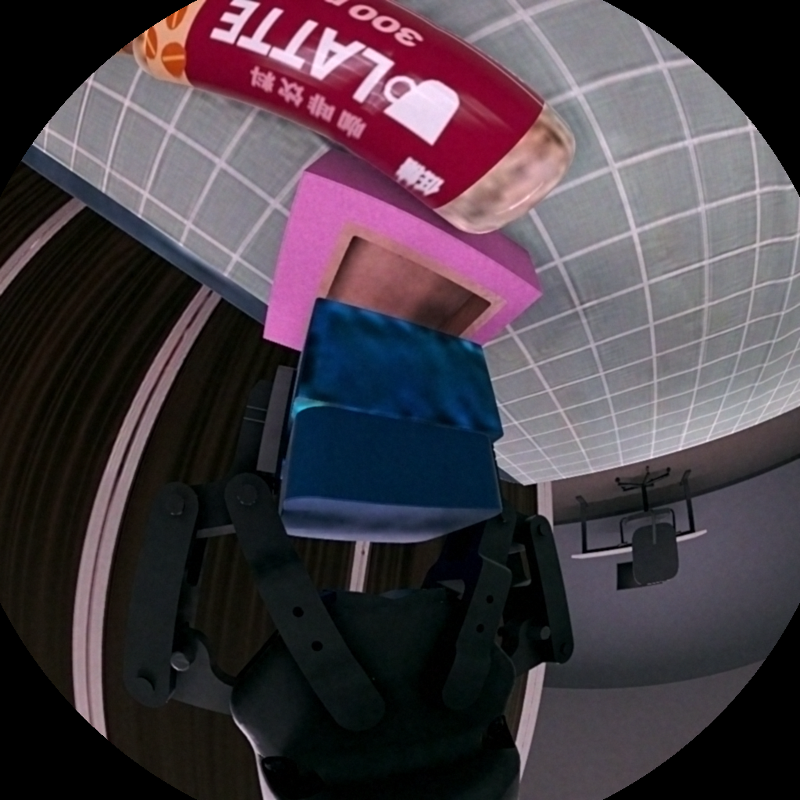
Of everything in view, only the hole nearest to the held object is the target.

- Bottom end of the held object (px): (375, 374)
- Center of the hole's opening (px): (393, 317)
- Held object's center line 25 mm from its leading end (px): (375, 428)
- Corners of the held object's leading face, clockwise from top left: (316, 295), (482, 344), (412, 423), (290, 400)
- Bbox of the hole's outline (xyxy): [311, 234, 492, 374]
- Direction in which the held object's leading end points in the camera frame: [-0.04, -0.83, 0.56]
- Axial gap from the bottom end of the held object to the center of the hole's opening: 34.1 mm
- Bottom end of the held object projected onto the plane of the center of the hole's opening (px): (387, 317)
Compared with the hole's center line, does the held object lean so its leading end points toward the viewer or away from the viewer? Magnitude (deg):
4° away
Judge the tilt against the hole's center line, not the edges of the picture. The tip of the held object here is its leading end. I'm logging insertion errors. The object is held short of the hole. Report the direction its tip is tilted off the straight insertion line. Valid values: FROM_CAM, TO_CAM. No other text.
FROM_CAM
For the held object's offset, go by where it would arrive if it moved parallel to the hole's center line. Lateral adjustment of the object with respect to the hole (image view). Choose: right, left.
Right
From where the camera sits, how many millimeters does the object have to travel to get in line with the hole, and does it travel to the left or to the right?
2.9 mm, to the right
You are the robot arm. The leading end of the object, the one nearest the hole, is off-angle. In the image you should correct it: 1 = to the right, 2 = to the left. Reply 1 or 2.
1
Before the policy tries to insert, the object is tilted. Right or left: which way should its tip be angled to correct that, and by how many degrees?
Right, 8 degrees
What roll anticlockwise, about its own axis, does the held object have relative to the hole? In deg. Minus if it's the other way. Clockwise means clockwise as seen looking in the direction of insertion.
3
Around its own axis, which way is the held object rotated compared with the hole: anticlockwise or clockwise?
Anticlockwise
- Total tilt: 9°
